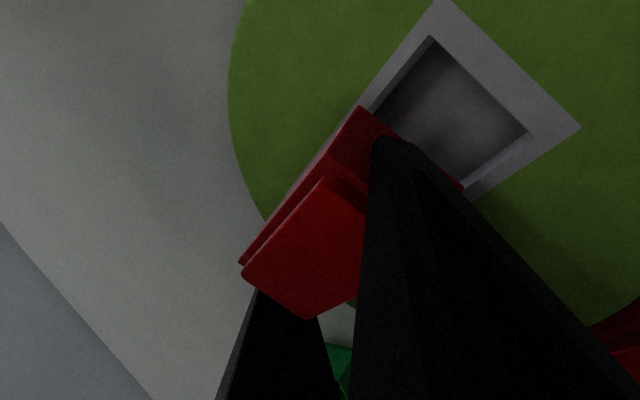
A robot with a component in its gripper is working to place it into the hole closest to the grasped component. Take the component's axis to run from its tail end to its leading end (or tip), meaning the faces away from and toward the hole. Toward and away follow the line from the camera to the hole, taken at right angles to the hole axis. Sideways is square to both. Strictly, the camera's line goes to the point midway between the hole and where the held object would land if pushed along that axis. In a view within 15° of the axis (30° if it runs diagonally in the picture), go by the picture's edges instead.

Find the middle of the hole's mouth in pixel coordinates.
[390, 170]
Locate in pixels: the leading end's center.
[344, 207]
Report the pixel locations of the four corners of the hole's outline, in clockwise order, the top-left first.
[429, 33], [536, 138], [365, 259], [300, 191]
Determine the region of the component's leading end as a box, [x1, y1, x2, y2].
[265, 103, 465, 270]
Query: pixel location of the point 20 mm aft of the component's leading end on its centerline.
[317, 259]
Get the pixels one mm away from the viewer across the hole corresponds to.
3.0
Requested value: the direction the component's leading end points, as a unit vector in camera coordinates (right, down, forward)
[0.40, -0.67, 0.63]
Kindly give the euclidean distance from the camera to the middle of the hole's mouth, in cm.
10.3 cm
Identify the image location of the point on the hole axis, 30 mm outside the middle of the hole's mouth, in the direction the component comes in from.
[335, 224]
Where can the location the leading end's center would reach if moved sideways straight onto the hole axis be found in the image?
[378, 182]
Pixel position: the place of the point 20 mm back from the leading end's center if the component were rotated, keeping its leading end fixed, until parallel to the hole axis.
[305, 243]
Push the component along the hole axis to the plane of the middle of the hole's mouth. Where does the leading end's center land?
[356, 196]
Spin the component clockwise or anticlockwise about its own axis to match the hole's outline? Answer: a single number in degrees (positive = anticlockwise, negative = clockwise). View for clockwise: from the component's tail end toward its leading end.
1
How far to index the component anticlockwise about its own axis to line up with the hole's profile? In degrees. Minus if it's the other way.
1
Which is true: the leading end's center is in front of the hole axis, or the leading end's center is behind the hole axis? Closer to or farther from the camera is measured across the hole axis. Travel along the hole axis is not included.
behind
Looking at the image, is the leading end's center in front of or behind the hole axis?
behind
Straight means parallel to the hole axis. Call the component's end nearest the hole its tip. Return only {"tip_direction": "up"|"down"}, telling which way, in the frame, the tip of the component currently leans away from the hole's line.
{"tip_direction": "up"}
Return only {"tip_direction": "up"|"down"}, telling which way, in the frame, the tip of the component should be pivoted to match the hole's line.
{"tip_direction": "down"}
